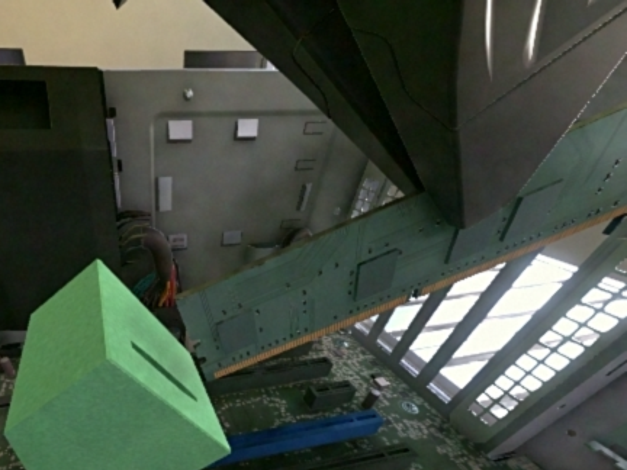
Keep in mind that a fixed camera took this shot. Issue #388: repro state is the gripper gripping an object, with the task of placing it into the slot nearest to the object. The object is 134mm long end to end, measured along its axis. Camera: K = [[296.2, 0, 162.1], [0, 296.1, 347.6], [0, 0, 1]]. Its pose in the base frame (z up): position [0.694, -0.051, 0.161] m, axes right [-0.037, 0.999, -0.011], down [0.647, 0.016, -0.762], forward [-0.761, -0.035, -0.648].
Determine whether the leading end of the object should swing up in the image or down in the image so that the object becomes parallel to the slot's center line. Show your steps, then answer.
Leading end at (192, 345)
50 mm back along its center line: (381, 266)
If it were straight, that would be at (383, 216)
The difference has a component of 42.8 px down in the image
At about 4.38 px/mm, that's 42.8 / 4.38 = 9.8 mm
Its tail end leans asin(9.8 / 50) = 11° that way, so its leading end points up in the image
Answer: Down

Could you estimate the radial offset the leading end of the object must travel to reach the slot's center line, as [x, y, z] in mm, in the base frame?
[-0.2, 2.3, -3.3]

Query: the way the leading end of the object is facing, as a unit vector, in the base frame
[0.23, -0.92, -0.33]

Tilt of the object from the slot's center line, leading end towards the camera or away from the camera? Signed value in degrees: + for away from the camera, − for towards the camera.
-11

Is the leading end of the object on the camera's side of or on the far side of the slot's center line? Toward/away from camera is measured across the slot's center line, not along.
Camera's side

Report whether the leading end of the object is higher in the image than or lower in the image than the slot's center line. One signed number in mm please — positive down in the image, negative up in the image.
-3.1

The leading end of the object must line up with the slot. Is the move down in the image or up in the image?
Down

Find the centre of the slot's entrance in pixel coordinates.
(168, 375)

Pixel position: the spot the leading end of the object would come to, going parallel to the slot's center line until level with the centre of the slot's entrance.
(159, 367)
